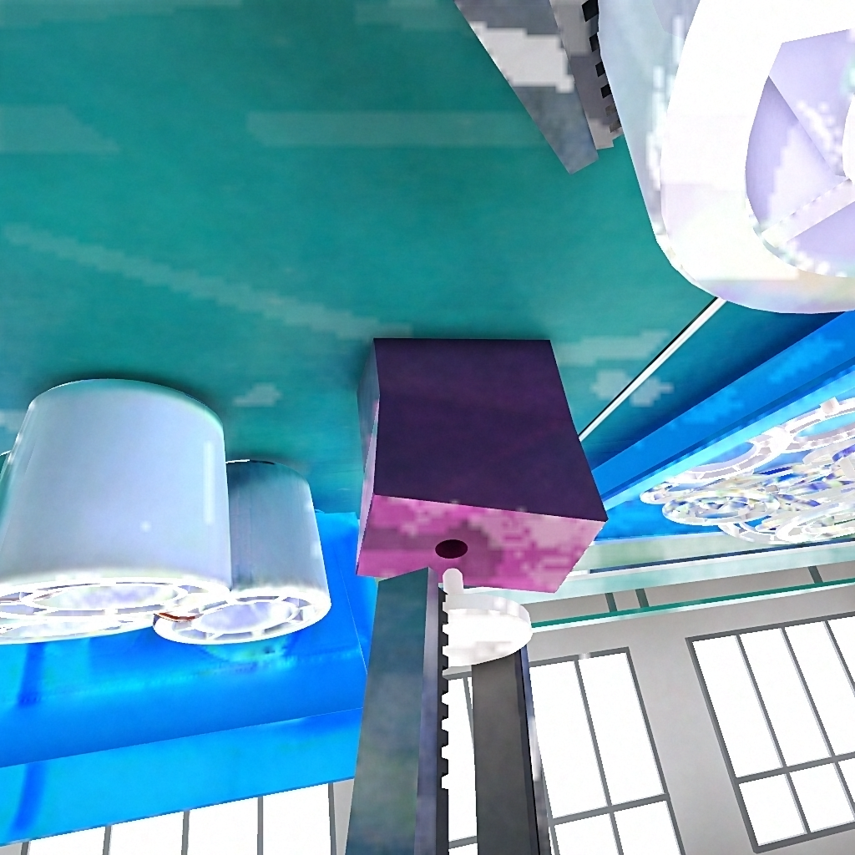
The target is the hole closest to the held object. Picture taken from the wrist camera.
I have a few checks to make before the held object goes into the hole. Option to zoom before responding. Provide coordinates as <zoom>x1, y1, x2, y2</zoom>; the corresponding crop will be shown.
<zoom>390, 500, 580, 690</zoom>
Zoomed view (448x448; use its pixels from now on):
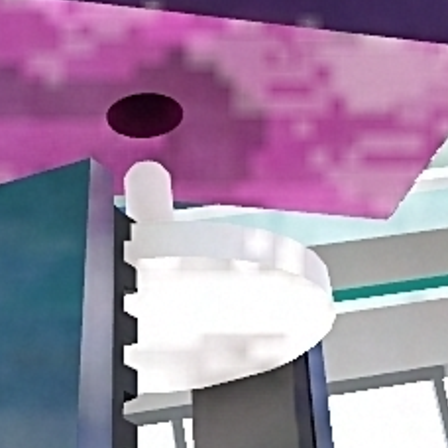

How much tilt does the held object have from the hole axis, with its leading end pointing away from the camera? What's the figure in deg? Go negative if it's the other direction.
-5

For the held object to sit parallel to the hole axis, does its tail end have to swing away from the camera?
No

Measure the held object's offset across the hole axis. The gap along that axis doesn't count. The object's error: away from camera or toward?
Away from the camera.

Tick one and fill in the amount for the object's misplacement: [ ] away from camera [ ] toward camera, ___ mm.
Away from camera, 7.8 mm

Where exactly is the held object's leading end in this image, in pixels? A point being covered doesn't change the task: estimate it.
(146, 168)

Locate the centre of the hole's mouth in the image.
(144, 116)

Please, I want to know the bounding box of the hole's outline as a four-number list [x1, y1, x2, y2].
[106, 93, 183, 138]

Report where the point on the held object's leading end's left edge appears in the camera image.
(123, 170)

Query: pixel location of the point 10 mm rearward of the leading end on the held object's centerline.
(154, 265)

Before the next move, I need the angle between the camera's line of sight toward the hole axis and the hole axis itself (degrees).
56

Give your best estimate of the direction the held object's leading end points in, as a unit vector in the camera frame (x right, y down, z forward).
[-0.04, -0.73, 0.68]

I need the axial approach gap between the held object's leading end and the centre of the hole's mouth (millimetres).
0.9

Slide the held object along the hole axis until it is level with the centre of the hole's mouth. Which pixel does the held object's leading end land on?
(145, 160)
